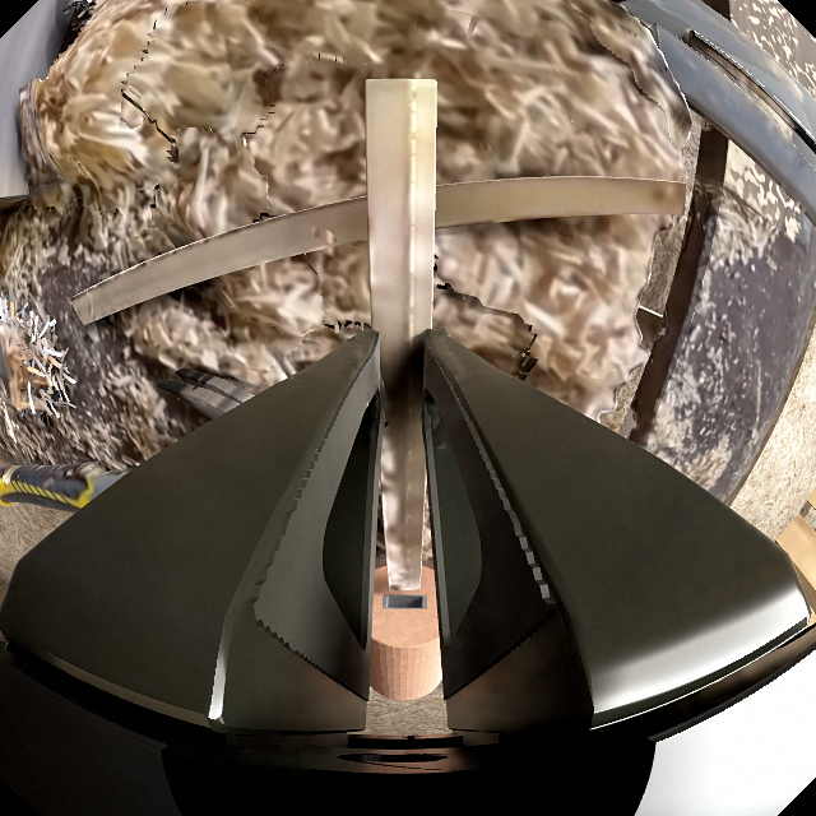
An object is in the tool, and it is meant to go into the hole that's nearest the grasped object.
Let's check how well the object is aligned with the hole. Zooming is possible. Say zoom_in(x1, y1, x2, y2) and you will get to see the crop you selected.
zoom_in(350, 490, 480, 620)
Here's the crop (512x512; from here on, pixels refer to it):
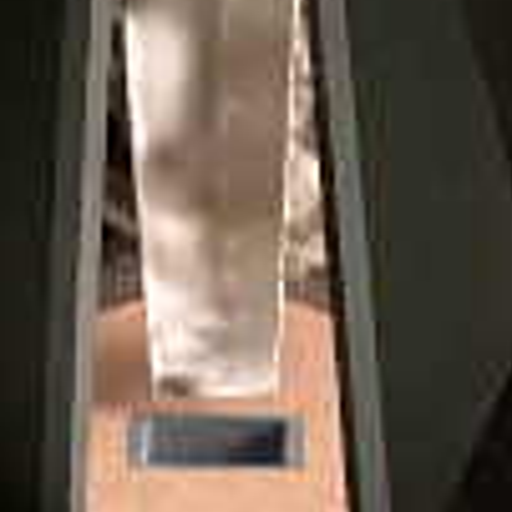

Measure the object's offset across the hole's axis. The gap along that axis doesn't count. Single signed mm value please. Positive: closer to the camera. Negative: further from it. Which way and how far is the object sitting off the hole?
-1.7

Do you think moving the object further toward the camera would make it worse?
No

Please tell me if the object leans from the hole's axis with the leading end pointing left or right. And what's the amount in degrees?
right, 1°

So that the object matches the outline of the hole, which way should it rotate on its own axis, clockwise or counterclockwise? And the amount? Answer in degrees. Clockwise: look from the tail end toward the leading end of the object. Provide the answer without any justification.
clockwise, 1°

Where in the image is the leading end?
(213, 382)

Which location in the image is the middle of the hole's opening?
(215, 441)

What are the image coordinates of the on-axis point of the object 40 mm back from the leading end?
(208, 40)

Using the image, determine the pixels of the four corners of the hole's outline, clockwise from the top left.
(144, 417), (287, 418), (288, 465), (141, 463)

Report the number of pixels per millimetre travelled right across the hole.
11.3

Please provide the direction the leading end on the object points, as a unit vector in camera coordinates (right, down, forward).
[0.00, 0.90, 0.44]

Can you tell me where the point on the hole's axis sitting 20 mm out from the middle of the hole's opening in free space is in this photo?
(218, 305)

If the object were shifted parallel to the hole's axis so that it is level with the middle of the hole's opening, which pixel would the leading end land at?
(213, 426)

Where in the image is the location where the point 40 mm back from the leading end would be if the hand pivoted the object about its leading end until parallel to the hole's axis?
(219, 42)
